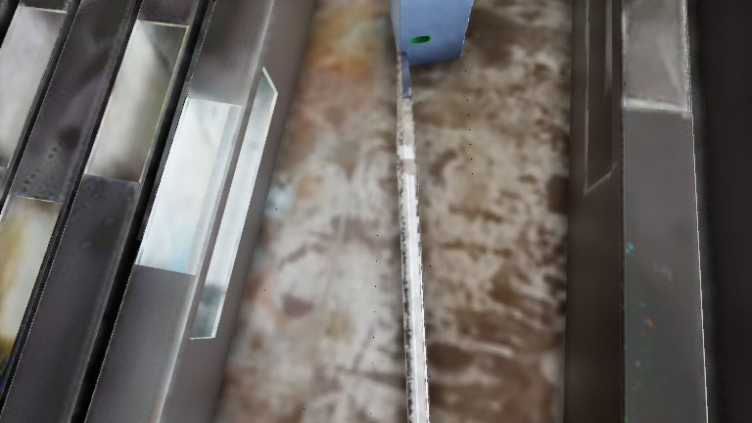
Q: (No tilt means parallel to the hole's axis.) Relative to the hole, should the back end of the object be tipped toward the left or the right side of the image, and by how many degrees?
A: Toward the right side, 6 degrees

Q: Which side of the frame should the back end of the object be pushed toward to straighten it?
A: Right

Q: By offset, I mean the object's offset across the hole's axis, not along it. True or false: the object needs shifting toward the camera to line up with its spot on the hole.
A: True

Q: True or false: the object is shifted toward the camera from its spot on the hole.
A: False

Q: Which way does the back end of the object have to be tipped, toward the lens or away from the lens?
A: Away from the lens

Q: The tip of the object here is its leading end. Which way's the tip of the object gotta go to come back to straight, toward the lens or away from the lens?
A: Toward

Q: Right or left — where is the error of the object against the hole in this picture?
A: Left
